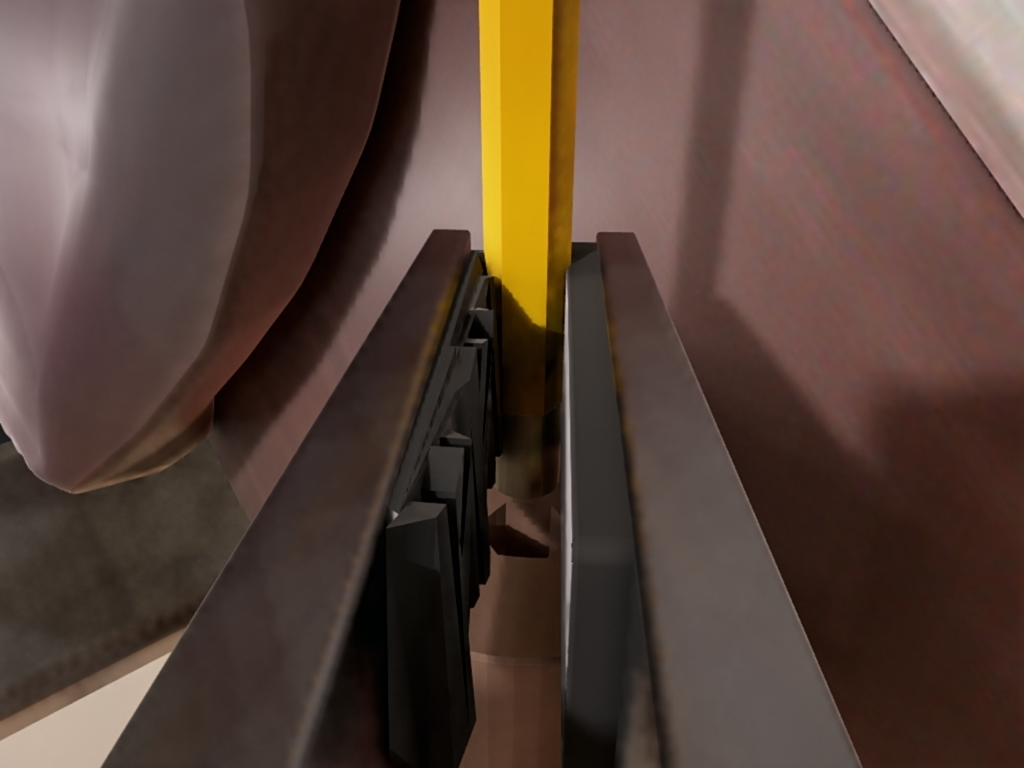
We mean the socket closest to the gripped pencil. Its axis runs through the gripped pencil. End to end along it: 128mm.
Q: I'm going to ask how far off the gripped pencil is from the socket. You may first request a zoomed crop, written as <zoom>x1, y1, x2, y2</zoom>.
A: <zoom>320, 130, 780, 590</zoom>
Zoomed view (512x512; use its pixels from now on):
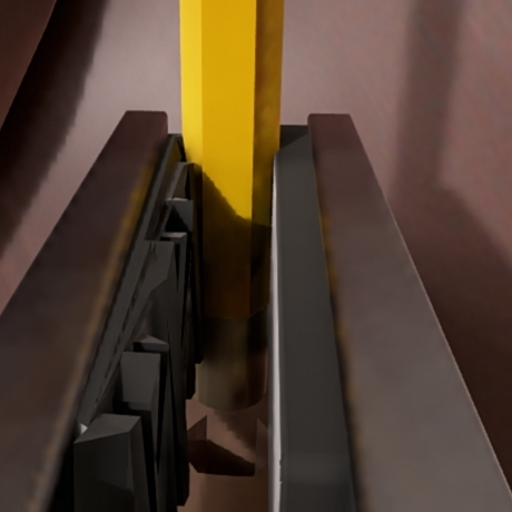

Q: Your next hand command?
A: It's lined up and straight, so slide it straight in.

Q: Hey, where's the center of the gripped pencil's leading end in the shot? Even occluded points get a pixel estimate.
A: [228, 388]

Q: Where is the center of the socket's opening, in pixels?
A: [228, 444]

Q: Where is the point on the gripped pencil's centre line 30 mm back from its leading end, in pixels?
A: [231, 80]

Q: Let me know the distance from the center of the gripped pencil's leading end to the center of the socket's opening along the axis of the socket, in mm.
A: 6.8 mm

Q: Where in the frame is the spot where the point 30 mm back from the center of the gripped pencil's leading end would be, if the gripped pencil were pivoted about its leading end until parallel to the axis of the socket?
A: [236, 79]

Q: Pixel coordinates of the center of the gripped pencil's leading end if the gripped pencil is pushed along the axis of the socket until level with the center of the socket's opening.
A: [227, 444]

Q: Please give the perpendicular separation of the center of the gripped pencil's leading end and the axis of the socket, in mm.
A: 0.1 mm
